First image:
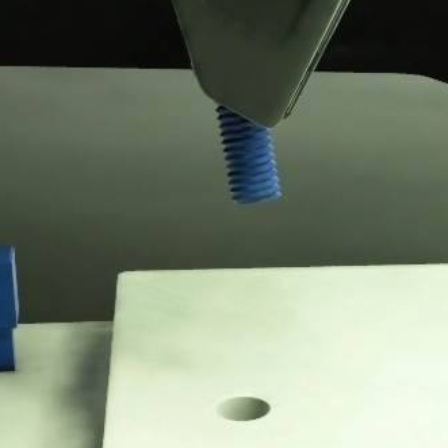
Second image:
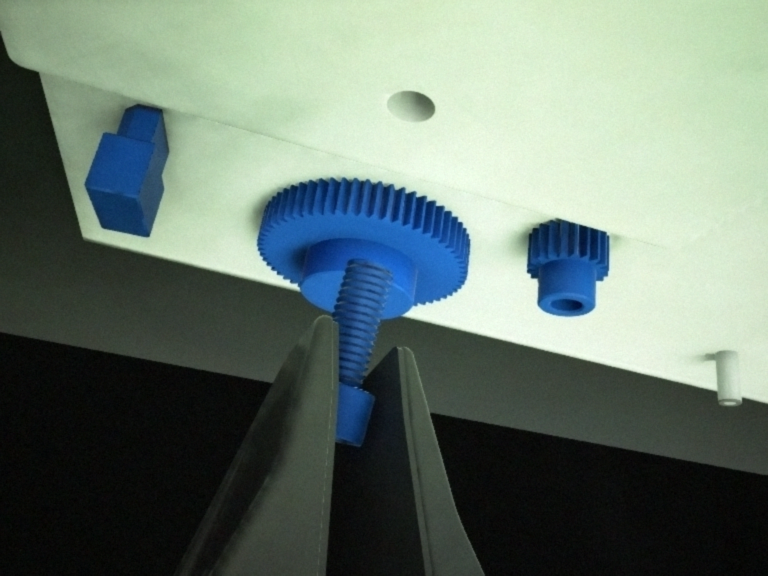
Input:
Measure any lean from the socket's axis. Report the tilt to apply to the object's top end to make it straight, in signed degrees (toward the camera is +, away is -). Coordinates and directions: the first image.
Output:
+4°

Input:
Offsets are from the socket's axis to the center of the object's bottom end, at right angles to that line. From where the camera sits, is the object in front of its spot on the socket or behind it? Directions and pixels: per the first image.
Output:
behind

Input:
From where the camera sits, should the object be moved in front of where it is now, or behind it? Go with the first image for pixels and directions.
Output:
in front

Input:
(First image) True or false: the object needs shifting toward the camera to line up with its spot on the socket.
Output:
True

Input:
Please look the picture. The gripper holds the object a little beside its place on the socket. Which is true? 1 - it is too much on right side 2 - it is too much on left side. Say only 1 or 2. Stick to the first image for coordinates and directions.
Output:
1

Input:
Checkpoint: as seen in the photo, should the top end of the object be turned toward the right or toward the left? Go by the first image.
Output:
right

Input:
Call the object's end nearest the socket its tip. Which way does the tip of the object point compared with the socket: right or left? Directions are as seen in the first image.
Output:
Right

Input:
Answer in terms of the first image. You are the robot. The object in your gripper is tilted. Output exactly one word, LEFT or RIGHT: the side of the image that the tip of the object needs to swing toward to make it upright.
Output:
LEFT
